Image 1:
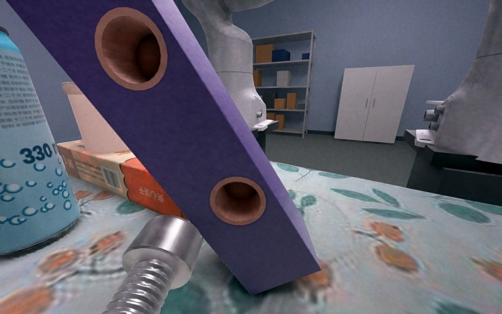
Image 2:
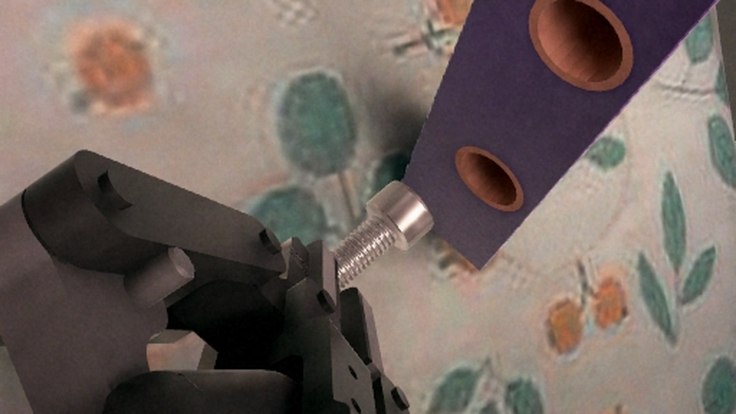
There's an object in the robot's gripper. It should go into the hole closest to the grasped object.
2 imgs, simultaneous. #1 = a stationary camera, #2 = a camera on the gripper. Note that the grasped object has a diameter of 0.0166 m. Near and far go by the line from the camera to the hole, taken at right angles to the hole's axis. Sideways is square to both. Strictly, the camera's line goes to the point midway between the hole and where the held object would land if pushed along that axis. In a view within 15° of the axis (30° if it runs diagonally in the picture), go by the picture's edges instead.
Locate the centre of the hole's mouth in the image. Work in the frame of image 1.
(237, 202)
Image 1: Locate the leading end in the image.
(174, 235)
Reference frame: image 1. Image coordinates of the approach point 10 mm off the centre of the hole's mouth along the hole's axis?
(234, 216)
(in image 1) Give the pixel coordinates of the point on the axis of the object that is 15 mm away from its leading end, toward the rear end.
(143, 292)
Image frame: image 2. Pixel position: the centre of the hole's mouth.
(488, 179)
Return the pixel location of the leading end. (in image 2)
(413, 203)
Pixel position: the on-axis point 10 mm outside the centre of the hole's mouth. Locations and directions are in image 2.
(467, 200)
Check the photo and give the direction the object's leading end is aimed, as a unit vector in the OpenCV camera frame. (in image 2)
[0.74, -0.62, 0.27]
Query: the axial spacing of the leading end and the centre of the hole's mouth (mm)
28.8 mm
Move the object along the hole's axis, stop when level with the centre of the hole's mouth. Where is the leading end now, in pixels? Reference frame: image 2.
(478, 138)
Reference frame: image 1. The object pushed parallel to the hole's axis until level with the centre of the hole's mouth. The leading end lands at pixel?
(203, 186)
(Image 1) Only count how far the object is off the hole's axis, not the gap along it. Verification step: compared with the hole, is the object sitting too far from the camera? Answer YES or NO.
NO
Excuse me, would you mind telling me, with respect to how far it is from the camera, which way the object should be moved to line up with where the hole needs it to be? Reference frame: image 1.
Farther from the camera
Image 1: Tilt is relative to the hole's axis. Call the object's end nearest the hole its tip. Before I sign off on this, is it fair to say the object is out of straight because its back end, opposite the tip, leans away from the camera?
Yes
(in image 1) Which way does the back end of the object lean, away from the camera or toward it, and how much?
Away from the camera, 6.9 degrees.
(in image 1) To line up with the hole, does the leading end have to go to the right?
yes
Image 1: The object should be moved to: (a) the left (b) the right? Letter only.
b
